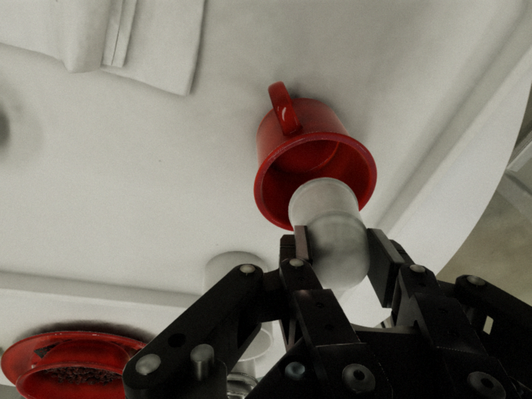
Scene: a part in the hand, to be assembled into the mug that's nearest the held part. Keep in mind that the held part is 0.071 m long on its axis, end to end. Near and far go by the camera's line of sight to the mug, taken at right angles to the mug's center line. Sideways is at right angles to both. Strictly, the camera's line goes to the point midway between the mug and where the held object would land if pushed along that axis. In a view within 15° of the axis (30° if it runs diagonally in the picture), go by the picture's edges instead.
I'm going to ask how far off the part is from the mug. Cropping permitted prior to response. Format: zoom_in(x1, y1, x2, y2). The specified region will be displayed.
zoom_in(150, 119, 430, 399)
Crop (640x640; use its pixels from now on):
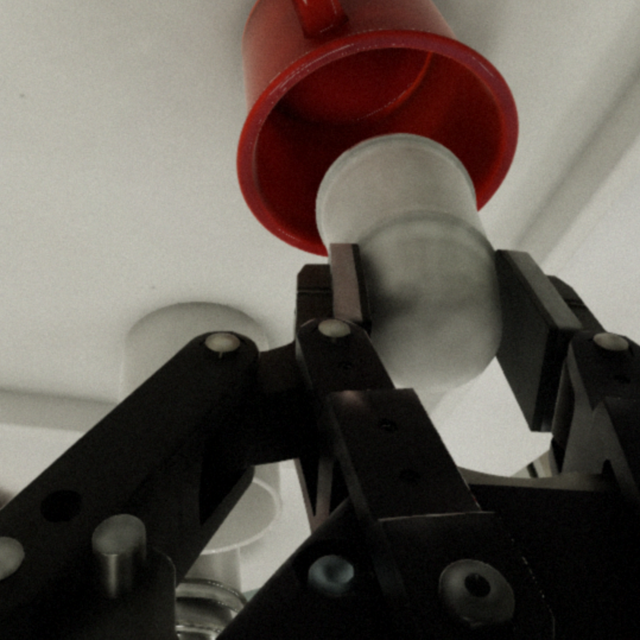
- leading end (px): (394, 208)
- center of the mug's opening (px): (379, 161)
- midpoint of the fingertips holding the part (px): (418, 286)
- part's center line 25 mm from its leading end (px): (406, 244)
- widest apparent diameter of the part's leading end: 160 px
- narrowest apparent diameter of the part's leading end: 145 px
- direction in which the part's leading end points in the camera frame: [0.04, -0.34, 0.94]
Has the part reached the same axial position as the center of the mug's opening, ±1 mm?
no
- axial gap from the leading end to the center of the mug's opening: 29 mm
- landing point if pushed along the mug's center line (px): (375, 150)
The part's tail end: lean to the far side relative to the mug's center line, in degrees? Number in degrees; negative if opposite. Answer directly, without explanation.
-20
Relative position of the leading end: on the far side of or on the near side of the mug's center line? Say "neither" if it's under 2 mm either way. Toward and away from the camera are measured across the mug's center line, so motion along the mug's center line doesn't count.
near side
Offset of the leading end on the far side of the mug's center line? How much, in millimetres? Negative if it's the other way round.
-5
